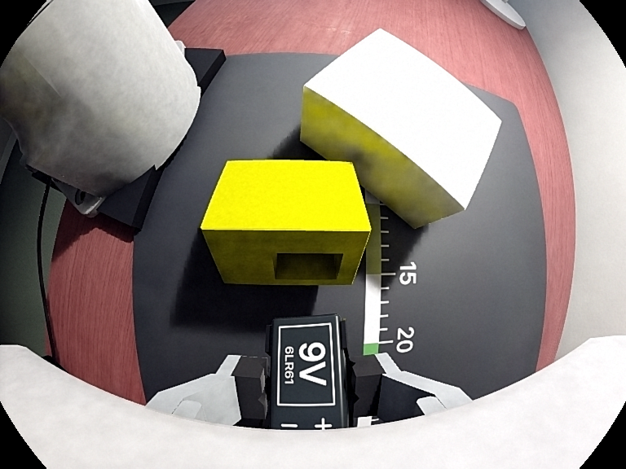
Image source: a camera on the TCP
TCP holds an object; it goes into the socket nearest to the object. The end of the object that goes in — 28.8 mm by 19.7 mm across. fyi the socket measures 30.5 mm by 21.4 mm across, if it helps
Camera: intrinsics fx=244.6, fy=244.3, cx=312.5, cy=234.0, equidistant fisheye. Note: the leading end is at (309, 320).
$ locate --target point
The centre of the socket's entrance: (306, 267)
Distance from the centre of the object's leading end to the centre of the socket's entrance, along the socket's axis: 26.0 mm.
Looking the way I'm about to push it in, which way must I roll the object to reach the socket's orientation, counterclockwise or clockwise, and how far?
Clockwise, 13.4°.
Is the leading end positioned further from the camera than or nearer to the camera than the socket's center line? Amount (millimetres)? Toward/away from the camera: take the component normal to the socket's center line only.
0.1 mm nearer
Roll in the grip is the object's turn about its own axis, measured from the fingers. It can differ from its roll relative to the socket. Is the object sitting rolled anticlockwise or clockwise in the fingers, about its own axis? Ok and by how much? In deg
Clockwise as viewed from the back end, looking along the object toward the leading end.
11.3° anticlockwise
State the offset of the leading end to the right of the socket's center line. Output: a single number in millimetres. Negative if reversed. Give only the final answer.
0.5
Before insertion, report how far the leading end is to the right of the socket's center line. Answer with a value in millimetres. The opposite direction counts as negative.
0.5
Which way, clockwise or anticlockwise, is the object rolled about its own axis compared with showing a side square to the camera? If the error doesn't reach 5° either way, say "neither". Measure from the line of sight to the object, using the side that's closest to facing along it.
Anticlockwise
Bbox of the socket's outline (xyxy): [271, 253, 343, 279]
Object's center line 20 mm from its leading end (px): (310, 369)
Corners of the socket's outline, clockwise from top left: (271, 253), (343, 253), (336, 279), (275, 279)
